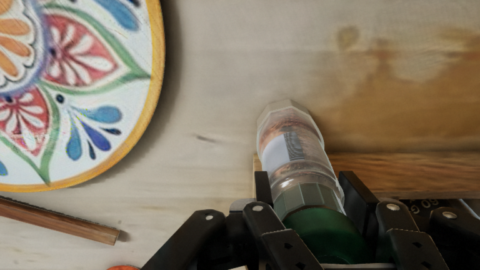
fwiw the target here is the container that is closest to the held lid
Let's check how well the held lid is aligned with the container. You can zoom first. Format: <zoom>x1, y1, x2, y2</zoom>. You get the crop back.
<zoom>250, 130, 390, 270</zoom>
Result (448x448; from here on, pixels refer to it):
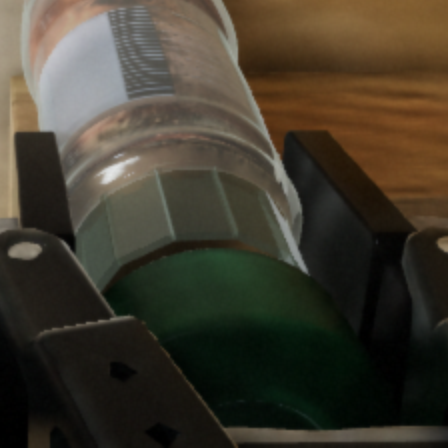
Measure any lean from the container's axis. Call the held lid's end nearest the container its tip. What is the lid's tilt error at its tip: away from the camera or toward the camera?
The tip is off by 9° away from the camera.
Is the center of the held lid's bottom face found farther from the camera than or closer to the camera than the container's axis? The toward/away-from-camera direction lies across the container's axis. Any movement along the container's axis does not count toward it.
Farther
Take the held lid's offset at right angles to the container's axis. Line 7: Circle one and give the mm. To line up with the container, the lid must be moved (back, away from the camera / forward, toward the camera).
Forward, toward the camera, 1.8 mm
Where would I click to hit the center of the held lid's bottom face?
(209, 368)
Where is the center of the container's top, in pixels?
(197, 321)
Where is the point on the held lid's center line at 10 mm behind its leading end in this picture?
(225, 420)
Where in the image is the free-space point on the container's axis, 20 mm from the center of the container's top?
(229, 438)
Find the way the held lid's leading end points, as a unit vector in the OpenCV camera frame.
[0.02, -0.33, 0.94]
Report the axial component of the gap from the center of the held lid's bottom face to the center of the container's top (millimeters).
7.2 mm
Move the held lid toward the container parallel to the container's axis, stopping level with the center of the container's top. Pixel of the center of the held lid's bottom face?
(198, 329)
